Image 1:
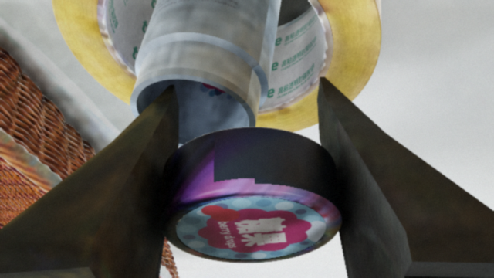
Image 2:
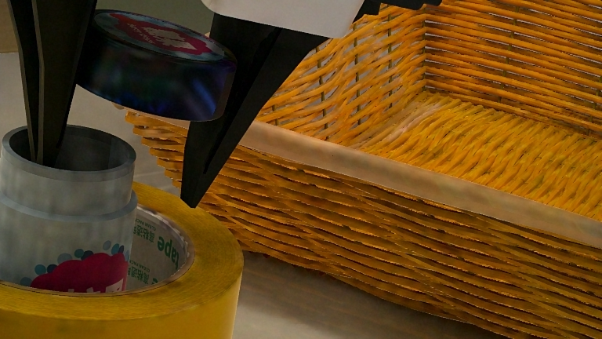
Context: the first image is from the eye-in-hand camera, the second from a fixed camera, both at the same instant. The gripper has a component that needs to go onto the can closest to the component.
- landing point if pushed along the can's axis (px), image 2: (136, 149)
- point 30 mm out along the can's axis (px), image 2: (81, 52)
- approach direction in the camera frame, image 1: [0.14, -0.83, 0.54]
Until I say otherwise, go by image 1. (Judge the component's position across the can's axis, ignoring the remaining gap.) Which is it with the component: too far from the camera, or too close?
Too close to the camera, 3.5 mm.
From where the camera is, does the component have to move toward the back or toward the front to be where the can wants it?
back
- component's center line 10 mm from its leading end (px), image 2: (153, 59)
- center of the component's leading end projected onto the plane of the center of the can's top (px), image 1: (257, 123)
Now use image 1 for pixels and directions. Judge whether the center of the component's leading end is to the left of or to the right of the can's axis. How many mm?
20.3 mm right
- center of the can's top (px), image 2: (69, 147)
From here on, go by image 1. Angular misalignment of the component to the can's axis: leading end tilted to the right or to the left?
left
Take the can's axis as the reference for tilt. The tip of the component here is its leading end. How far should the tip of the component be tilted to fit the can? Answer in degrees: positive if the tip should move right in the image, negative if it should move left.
+9°
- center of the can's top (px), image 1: (192, 116)
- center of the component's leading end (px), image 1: (249, 176)
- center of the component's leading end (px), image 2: (143, 90)
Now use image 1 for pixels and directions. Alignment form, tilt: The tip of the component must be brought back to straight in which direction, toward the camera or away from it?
The tip must be brought back 3° toward the camera.
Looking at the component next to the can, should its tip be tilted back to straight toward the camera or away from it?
Its tip should be tilted back toward the camera.
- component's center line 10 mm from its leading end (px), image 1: (250, 208)
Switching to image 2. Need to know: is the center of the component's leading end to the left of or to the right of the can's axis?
right
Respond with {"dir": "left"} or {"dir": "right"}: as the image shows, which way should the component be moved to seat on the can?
{"dir": "left"}
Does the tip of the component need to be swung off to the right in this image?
Yes.
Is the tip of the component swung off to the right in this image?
No.
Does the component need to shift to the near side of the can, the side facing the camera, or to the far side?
near
